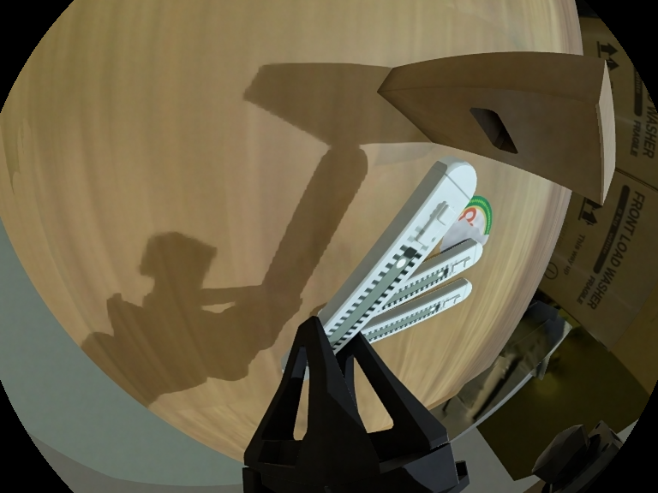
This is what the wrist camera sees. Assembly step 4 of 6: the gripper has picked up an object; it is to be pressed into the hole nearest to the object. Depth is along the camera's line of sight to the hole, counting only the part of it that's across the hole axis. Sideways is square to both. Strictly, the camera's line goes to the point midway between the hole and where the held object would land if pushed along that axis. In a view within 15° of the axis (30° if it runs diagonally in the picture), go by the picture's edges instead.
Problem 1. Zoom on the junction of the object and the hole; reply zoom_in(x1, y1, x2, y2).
zoom_in(270, 50, 540, 320)
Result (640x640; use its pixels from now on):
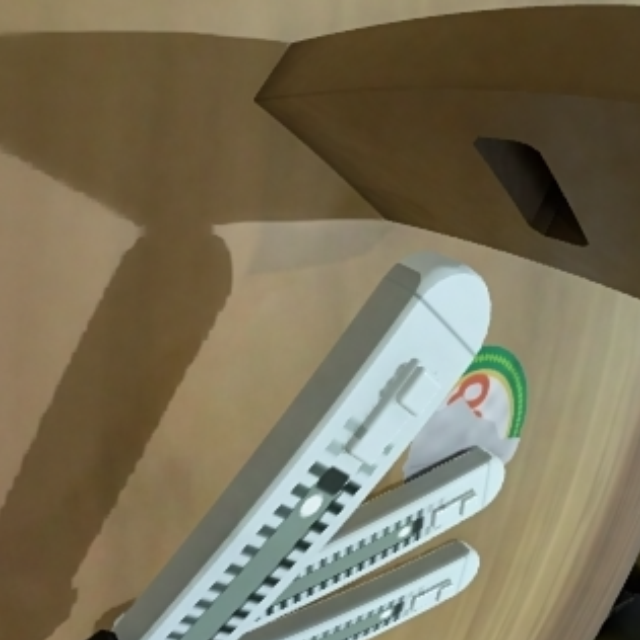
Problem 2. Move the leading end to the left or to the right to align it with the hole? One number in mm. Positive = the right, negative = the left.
+4.1
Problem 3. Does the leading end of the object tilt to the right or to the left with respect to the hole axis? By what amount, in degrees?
4° right
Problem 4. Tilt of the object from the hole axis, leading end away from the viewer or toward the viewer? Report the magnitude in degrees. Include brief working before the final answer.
If it were straight, the object would be seen about 72° from end-on
It's seen about 76° from end-on
Its back end leans 76 - 72 = 4° away from the viewer, so its leading end points toward the viewer
Final answer: 4° toward
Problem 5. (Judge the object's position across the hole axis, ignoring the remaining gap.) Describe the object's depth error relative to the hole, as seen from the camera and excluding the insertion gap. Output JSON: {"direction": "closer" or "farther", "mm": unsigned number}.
{"direction": "farther", "mm": 13.4}
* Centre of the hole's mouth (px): (534, 193)
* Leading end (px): (465, 268)
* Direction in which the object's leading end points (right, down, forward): [0.54, -0.76, -0.36]
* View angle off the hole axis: 62°
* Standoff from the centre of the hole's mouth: 13.7 mm
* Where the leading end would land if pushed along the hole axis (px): (498, 209)
